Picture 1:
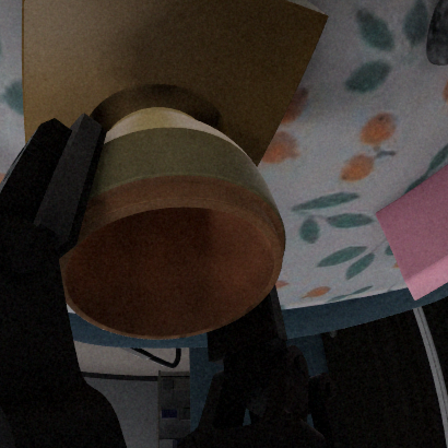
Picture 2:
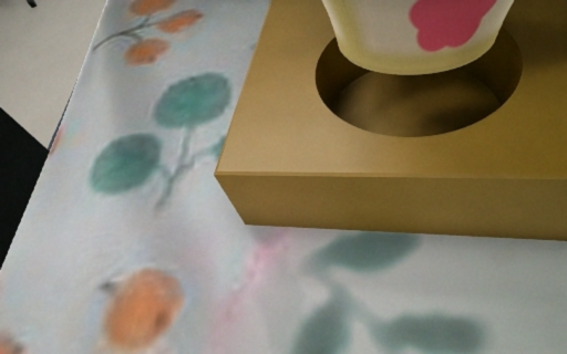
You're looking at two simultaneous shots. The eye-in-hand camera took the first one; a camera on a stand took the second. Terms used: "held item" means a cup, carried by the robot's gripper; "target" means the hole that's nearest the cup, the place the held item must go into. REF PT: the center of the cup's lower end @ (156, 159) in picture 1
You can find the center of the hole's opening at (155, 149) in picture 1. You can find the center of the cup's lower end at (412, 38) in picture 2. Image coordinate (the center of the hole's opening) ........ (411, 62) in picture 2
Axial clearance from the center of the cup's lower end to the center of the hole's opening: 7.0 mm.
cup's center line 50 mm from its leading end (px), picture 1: (169, 268)
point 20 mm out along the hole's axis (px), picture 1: (155, 188)
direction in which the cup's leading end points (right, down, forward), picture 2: [0.16, 0.73, 0.67]
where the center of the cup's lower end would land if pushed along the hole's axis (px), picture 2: (412, 59)
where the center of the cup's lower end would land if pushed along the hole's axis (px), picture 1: (156, 146)
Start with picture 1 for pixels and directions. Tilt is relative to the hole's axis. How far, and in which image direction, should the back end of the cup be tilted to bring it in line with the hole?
3.8° to the left
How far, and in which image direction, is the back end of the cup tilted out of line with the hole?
3.8° to the right
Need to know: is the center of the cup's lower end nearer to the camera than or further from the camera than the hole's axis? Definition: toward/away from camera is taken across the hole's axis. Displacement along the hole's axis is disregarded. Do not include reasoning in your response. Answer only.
nearer
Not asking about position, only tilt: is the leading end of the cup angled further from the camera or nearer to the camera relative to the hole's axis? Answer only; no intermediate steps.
further
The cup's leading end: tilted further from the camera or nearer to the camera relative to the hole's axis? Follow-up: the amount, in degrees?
further, 11.4°
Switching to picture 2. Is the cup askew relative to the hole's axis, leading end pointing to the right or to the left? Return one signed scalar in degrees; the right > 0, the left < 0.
-1.2
